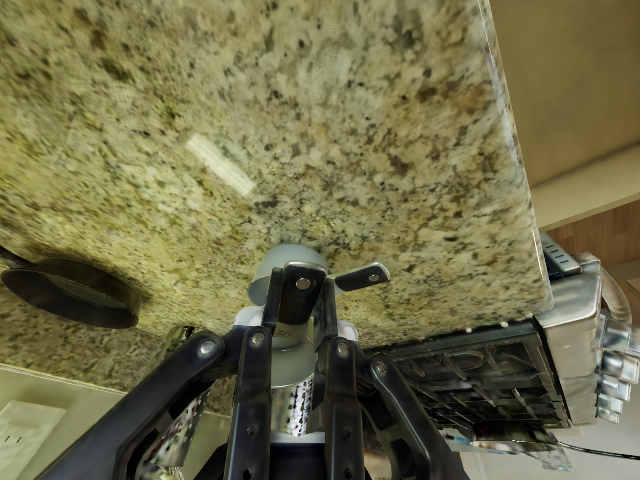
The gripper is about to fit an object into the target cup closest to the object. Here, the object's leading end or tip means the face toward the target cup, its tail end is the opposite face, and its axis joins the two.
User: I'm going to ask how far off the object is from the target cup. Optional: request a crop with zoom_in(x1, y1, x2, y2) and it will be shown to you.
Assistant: zoom_in(180, 210, 340, 370)
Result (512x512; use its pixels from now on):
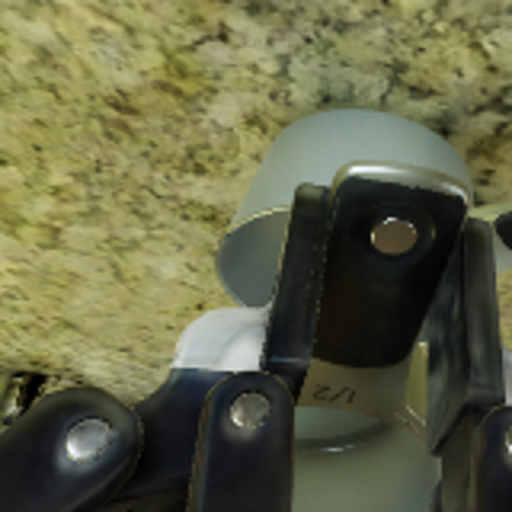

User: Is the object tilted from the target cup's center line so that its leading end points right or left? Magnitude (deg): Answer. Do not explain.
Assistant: left, 6°

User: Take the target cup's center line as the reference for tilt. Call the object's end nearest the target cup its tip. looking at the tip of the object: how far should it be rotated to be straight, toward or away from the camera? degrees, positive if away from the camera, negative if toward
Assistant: -14°

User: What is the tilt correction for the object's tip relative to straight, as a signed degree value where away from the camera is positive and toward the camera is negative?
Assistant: -14°
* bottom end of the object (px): (315, 377)
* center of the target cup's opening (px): (346, 287)
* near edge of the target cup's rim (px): (364, 212)
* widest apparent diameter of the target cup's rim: 259 px
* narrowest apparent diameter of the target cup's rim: 134 px
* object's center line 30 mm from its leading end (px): (304, 479)
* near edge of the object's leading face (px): (328, 297)
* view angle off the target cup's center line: 60°
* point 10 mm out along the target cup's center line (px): (341, 315)
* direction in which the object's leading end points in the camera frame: [-0.08, -0.51, 0.86]
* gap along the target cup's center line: 31.2 mm
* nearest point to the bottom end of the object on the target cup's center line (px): (327, 382)
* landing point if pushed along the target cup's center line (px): (336, 282)
